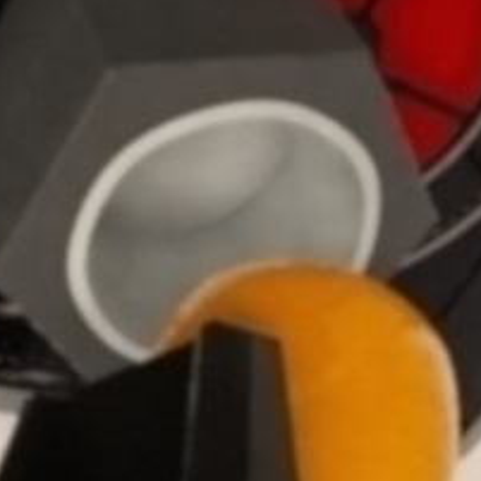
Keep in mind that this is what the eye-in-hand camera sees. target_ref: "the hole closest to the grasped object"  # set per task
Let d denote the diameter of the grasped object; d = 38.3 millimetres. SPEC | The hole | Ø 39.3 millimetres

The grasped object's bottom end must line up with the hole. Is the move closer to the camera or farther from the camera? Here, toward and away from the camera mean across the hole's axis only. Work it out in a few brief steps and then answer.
Leading end at (309, 338), hole at (229, 248)
Gap along the axis ≈ 22.3 mm
Pushed straight in, it lands at (250, 224)
Its miss has a component of 11.8 px closer to the camera
Scale that way ≈ 5.72 px/mm
Offset = 11.8 / 5.72 = 2.1 mm
So: farther

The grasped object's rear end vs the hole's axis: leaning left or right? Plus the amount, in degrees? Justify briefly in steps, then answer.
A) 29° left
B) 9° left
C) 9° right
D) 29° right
Leading end at (309, 338)
10 mm back along its center line: (298, 405)
If it were straight, that would be at (339, 396)
The difference has a component of 41.1 px left
At about 8.62 px/mm, that's 41.1 / 8.62 = 4.8 mm
Its rear end leans asin(4.8 / 10) = 29° that way, so its leading end points right
So: A

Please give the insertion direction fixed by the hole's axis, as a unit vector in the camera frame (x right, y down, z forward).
[-0.37, -0.74, 0.56]

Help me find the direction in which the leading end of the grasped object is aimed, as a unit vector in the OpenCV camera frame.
[0.11, -0.85, 0.52]

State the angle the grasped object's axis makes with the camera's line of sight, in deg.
52

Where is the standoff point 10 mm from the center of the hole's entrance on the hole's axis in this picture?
(254, 297)
